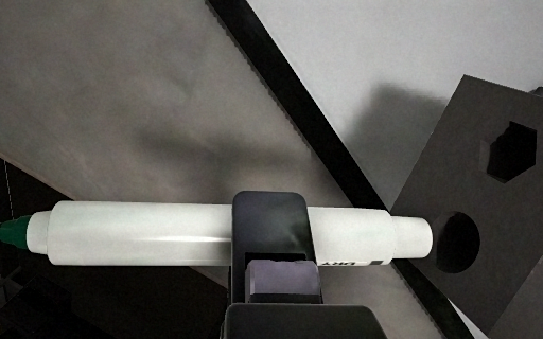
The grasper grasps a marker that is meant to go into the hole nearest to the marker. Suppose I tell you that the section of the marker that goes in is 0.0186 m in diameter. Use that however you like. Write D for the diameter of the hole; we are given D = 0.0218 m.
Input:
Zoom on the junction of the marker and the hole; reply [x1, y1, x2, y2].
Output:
[280, 99, 520, 339]
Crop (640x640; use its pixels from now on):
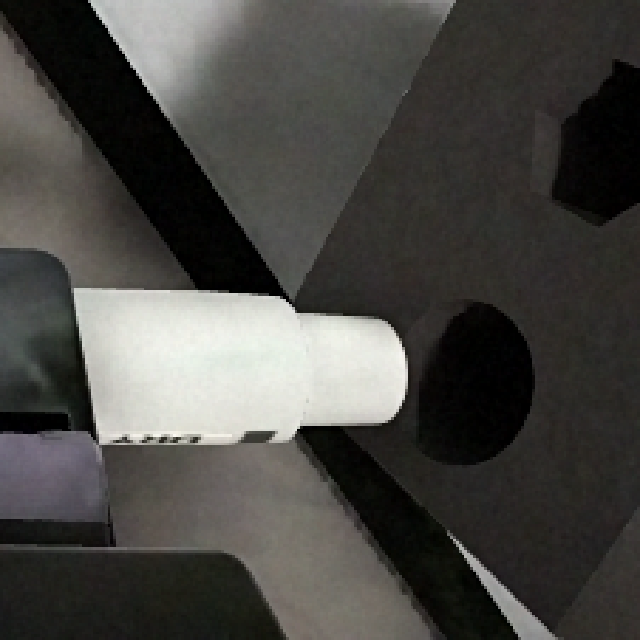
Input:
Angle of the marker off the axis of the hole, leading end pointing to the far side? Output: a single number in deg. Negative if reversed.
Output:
-17
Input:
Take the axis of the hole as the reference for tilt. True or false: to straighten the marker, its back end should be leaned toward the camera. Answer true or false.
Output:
true
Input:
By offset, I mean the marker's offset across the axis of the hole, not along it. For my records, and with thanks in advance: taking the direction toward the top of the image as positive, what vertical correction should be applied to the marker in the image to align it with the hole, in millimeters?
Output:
+0.8 mm
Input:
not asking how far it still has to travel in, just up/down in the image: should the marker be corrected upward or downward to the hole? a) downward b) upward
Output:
b
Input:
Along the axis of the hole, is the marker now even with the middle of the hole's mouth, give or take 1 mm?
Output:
No
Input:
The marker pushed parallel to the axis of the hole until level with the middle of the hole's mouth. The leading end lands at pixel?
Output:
[458, 387]
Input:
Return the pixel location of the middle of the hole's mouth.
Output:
[457, 381]
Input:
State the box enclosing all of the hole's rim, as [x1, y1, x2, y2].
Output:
[391, 299, 534, 466]
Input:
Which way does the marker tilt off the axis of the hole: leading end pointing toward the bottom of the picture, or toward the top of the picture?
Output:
Up
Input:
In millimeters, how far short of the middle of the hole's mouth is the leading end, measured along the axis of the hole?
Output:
14.1 mm
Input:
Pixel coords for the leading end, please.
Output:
[382, 370]
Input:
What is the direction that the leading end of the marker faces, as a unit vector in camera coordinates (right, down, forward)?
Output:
[0.99, 0.04, 0.16]
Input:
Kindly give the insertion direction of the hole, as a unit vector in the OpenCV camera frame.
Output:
[0.87, 0.24, 0.43]
